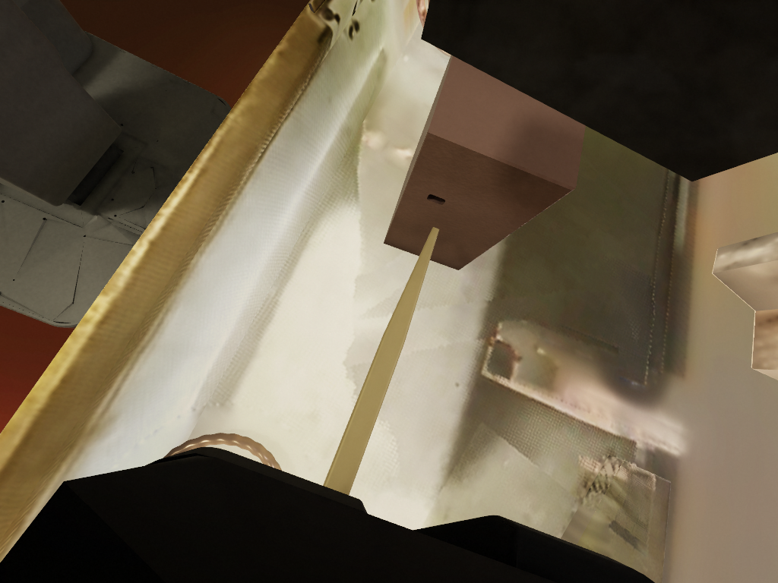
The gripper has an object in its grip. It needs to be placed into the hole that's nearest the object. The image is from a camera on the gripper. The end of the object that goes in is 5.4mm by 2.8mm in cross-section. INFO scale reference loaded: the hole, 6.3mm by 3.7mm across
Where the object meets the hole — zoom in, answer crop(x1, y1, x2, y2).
crop(360, 170, 500, 310)
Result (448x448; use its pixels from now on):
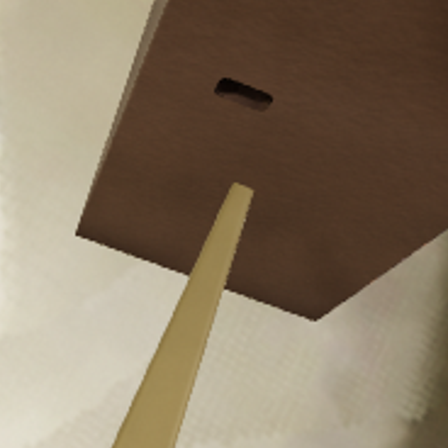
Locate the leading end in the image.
(242, 189)
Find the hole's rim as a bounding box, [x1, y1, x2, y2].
[214, 78, 273, 111]
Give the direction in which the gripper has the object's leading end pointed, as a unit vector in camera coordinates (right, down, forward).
[0.36, -0.90, 0.26]
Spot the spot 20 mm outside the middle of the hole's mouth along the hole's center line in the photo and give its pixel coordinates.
(195, 256)
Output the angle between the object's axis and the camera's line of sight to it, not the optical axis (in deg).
60.5
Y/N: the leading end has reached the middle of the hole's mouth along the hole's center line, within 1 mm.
No
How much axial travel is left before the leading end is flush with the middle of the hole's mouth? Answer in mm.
9.1 mm
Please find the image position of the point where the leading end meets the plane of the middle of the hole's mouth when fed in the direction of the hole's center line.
(262, 119)
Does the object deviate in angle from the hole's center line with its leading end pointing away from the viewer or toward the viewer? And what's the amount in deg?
0.8 degrees away
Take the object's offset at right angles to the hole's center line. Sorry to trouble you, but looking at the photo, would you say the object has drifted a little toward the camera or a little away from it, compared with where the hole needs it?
away
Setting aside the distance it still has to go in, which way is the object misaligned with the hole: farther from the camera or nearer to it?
Farther
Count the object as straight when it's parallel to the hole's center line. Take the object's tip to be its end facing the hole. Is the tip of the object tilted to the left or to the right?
The tip is tilted to the right.
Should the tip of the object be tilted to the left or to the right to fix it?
The tip should be tilted to the left.
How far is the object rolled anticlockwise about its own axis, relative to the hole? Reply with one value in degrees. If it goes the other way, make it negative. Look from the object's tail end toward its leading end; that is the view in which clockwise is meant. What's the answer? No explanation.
0.9
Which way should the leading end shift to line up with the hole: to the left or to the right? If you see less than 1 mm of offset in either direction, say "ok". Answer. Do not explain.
Left
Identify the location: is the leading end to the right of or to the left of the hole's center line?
Right
